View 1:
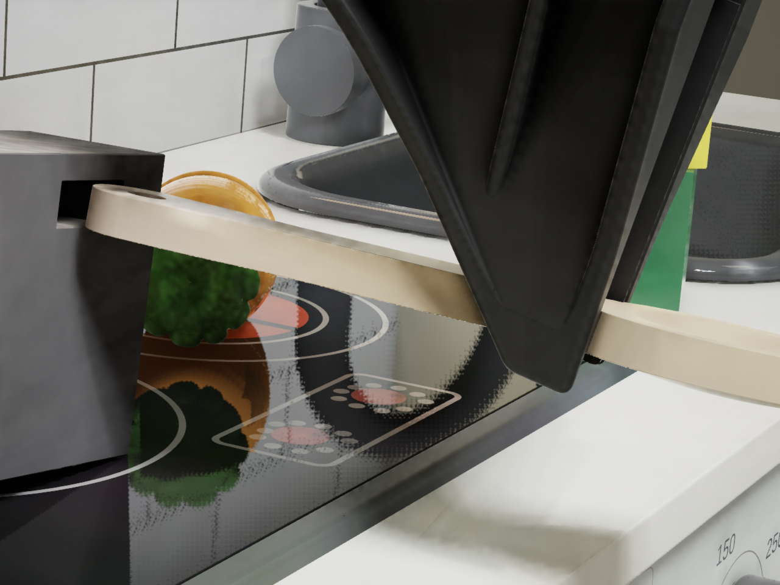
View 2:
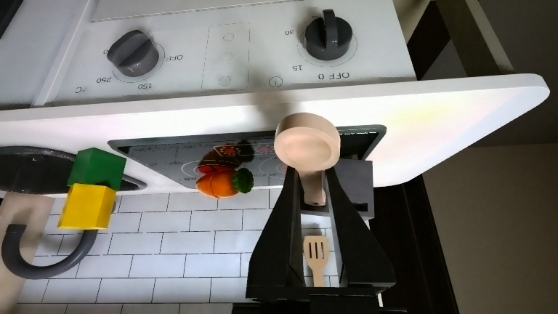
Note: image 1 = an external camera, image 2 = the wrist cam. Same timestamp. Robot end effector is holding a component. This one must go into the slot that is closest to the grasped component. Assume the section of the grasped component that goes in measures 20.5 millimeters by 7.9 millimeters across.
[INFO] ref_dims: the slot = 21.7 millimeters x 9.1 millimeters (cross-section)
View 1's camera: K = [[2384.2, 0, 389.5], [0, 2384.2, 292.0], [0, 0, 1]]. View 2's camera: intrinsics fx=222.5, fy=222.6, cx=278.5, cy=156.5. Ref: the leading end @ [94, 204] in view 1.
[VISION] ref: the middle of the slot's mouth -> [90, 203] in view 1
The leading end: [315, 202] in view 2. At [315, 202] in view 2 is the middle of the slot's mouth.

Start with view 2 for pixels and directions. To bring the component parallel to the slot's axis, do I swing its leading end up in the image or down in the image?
up

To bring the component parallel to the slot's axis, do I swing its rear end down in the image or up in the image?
down

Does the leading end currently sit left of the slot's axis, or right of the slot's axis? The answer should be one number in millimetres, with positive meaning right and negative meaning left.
0.0

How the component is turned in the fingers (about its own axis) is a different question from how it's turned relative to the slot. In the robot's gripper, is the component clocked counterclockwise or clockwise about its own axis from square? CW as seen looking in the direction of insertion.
clockwise

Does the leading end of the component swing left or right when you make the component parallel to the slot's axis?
left
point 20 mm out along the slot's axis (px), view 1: [181, 220]
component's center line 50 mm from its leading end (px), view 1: [336, 263]
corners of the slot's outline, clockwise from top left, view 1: [61, 180], [124, 179], [118, 226], [56, 228]
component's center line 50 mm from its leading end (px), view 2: [313, 187]
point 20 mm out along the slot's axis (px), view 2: [316, 198]
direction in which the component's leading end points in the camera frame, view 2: [0.18, 0.43, 0.89]
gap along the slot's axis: 0.9 mm
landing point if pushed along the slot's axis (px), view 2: [315, 202]
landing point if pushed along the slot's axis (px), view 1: [90, 203]

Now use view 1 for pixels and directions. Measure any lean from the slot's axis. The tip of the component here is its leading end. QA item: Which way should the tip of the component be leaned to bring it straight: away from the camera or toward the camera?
The tip should be leaned 6° away from the camera.

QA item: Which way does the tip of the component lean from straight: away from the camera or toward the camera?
The tip leans 6° toward the camera.
